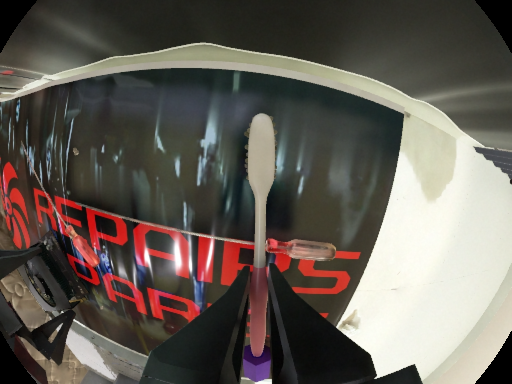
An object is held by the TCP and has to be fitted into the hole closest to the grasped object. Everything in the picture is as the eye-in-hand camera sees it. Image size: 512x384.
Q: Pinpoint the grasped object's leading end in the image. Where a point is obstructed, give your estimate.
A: (257, 355)

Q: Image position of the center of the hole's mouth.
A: (257, 353)

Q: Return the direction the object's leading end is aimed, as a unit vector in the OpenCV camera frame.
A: [-0.01, 0.95, 0.31]

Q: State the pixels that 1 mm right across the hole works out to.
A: 1.1

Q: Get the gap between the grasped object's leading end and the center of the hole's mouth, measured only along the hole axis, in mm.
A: 1.3

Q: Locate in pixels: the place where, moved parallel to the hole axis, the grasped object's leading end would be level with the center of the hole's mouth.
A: (257, 356)

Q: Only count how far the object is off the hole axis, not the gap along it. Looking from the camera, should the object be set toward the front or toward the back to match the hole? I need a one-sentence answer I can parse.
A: It should be set toward the back.

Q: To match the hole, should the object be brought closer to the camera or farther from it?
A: Farther

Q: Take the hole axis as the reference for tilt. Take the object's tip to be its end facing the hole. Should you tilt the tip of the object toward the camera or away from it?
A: toward

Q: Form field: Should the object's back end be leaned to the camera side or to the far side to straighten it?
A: The back end should be leaned 5° to the far side.

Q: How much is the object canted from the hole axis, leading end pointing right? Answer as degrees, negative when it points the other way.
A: -1
